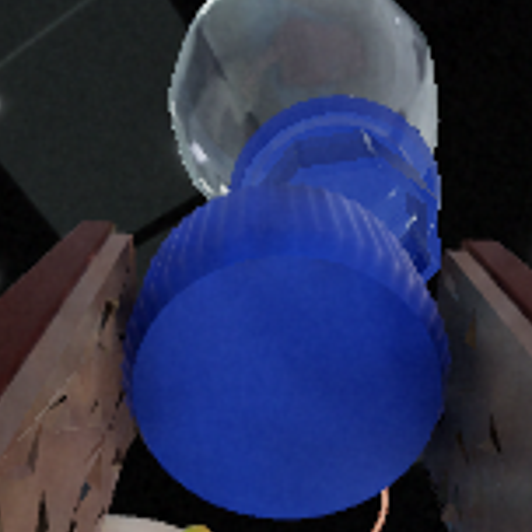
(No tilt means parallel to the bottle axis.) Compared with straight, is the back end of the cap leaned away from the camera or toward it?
Toward the camera

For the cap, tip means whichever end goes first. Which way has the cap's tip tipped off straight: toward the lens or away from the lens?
Away from the lens, by 4°.

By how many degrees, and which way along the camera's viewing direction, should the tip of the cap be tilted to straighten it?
4° toward the camera

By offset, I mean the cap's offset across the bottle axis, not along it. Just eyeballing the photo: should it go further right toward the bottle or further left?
It should go further right.

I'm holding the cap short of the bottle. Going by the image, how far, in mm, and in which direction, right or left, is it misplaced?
9.6 mm, left

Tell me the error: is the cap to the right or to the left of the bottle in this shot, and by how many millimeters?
To the left, 9.6 millimeters
